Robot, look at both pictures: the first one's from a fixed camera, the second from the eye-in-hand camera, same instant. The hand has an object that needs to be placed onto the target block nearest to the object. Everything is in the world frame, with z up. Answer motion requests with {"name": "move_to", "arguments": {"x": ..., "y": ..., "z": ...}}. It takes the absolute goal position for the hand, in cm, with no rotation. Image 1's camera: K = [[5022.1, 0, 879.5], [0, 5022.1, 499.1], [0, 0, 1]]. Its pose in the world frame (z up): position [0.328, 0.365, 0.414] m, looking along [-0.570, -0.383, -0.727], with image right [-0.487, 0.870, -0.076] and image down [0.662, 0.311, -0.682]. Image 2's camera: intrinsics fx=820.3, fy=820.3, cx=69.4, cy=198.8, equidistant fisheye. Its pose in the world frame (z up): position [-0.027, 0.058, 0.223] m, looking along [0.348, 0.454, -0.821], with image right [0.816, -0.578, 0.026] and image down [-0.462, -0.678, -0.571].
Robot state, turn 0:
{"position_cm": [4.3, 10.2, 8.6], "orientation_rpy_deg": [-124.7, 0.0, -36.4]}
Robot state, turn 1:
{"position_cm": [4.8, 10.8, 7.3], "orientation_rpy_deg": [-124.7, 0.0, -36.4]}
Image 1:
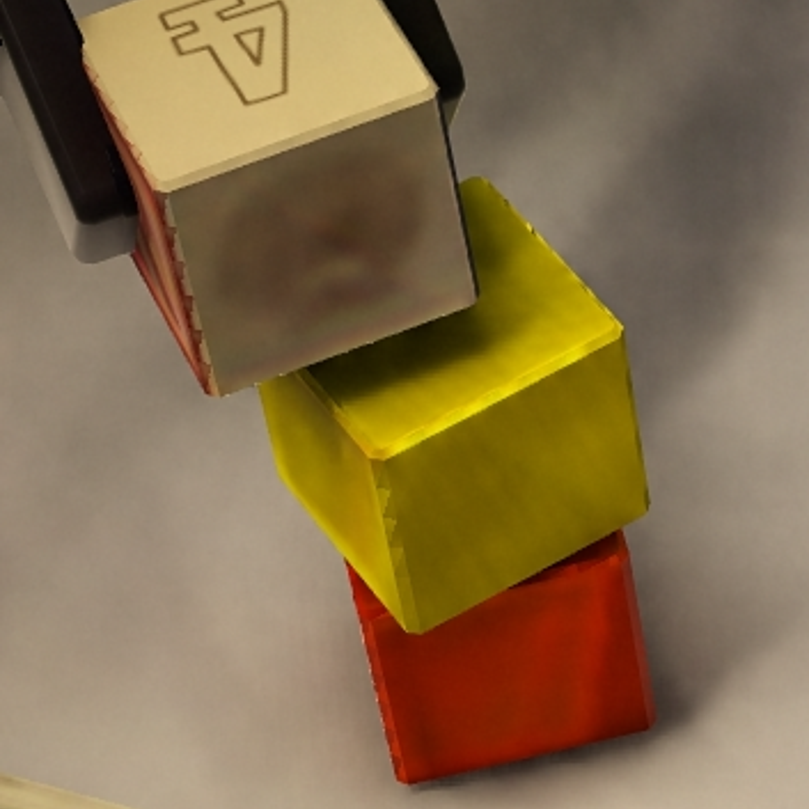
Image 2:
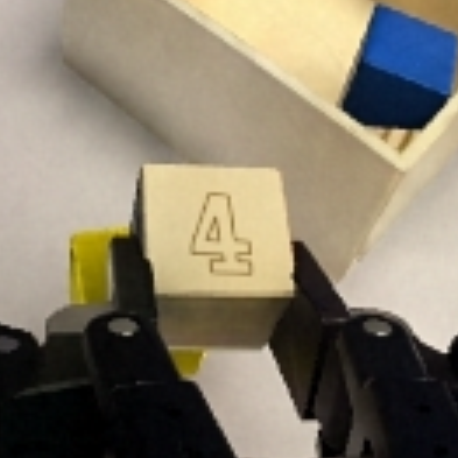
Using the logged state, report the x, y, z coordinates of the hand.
[4.8, 10.8, 7.3]
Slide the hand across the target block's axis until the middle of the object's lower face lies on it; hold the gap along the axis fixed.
{"name": "move_to", "arguments": {"x": 4.3, "y": 11.9, "z": 7.3}}
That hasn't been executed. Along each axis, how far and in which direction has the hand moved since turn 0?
[0.5, 0.6, -1.3]
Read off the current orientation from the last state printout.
[-124.7, 0.0, -36.4]
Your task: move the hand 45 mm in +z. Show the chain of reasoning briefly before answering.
Now at [4.8, 10.8, 7.3]
Move by [0.0, 0.0, 4.5]
x: 4.8 + 0.0 = 4.8
y: 10.8 + 0.0 = 10.8
z: 7.3 + 4.5 = 11.8
Final answer: {"name": "move_to", "arguments": {"x": 4.8, "y": 10.8, "z": 11.8}}
